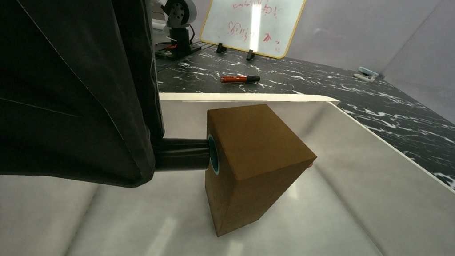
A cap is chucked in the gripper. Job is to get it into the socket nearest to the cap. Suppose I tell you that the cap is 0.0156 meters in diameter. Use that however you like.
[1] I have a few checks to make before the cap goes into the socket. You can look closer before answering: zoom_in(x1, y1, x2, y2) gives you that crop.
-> zoom_in(130, 90, 240, 200)
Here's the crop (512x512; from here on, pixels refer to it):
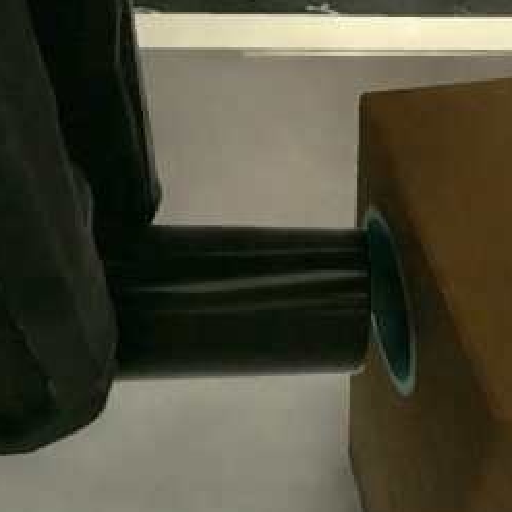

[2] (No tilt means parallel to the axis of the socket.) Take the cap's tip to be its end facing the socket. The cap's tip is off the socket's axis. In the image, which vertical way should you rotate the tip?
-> Up

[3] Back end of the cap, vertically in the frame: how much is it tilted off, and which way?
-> 11°, up

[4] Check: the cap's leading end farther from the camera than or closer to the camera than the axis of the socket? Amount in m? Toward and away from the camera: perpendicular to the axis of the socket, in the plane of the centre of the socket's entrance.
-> closer, 0.003 m

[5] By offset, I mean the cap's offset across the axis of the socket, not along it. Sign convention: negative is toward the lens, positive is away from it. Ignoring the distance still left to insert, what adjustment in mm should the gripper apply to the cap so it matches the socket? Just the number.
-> 3

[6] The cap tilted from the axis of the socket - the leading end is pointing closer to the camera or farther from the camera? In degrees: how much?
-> closer, 2 degrees

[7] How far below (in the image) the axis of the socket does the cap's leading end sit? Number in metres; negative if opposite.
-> 0.000

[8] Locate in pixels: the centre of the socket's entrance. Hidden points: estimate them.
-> (385, 298)

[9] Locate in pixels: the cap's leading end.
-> (362, 299)

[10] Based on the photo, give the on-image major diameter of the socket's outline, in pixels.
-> 169 px

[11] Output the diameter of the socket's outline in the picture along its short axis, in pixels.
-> 34 px

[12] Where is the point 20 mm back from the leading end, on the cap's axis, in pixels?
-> (165, 301)

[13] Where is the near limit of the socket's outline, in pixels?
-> (404, 295)

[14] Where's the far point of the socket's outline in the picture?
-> (370, 301)

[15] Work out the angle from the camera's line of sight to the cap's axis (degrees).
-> 82 degrees

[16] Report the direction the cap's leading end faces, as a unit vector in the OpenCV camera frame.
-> [0.96, 0.04, 0.27]

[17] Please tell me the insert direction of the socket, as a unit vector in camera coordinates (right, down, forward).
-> [0.93, -0.15, 0.33]

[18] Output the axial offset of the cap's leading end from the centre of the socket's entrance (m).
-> 0.003 m

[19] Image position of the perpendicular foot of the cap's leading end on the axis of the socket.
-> (358, 304)

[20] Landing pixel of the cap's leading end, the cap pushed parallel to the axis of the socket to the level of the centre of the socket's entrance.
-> (390, 293)

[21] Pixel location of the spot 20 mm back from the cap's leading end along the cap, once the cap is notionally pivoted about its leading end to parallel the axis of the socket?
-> (165, 340)
